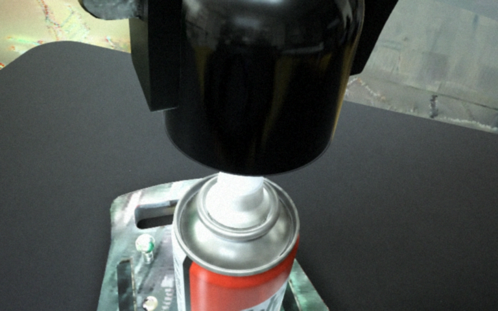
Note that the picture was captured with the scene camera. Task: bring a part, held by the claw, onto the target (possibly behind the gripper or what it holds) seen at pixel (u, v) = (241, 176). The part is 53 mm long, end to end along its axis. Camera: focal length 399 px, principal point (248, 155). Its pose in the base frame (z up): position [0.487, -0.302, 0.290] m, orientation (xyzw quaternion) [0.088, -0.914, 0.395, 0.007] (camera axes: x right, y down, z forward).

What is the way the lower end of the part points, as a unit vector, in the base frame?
[-0.01, 0.03, -1.00]
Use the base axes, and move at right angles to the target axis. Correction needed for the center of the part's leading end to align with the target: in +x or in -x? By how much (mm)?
0.7 mm +x
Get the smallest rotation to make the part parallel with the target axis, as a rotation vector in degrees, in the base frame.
[-2, -1, 0]
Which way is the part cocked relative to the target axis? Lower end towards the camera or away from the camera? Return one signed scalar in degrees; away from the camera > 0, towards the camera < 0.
-2
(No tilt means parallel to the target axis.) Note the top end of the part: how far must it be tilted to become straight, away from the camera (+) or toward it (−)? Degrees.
-2°
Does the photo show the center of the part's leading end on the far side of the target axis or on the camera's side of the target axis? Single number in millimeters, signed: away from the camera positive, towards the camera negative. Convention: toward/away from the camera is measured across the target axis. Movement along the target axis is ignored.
-0.3
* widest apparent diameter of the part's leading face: 171 px
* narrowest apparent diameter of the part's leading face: 102 px
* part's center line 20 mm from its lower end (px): (254, 59)
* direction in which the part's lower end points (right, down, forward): [-0.08, 0.74, 0.67]
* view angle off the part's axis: 54°
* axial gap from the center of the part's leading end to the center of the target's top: 27.3 mm
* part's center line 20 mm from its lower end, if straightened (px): (255, 60)
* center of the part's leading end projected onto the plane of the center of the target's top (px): (242, 177)
